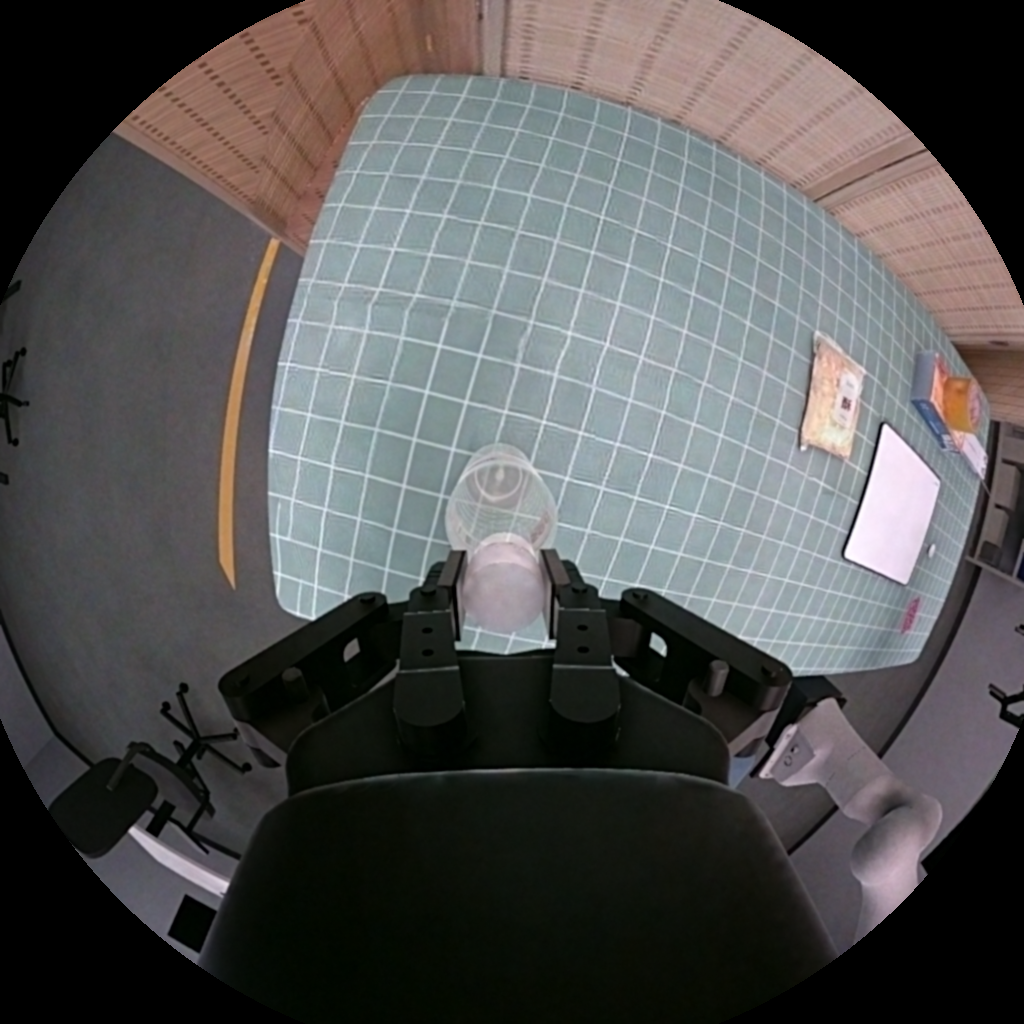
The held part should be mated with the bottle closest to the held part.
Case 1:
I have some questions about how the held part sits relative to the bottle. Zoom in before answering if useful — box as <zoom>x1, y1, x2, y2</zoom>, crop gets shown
<zoom>440, 530, 570, 660</zoom>
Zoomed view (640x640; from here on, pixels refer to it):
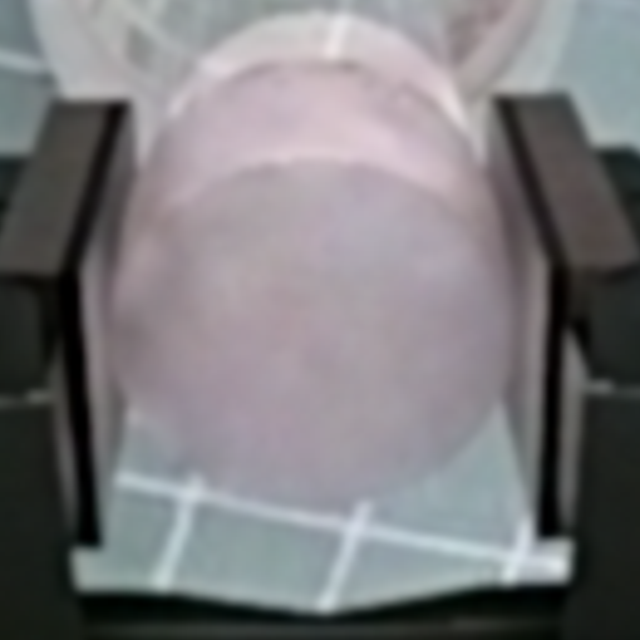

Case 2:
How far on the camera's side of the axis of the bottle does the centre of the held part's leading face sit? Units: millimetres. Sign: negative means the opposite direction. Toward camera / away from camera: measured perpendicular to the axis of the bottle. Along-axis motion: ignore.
-4.9

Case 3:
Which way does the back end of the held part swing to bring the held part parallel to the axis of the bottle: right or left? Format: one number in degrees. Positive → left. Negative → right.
-1

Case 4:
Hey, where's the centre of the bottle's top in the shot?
(316, 156)

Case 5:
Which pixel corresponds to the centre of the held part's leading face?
(311, 227)

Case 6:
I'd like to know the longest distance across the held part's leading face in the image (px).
362 px

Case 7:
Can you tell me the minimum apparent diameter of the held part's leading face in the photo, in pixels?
326 px

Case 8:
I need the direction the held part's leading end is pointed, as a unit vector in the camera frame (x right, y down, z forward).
[-0.03, -0.26, 0.96]

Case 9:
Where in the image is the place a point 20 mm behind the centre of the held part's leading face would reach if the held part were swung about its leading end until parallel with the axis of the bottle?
(317, 338)

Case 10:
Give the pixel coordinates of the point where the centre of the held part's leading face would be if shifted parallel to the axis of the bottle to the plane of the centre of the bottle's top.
(310, 209)
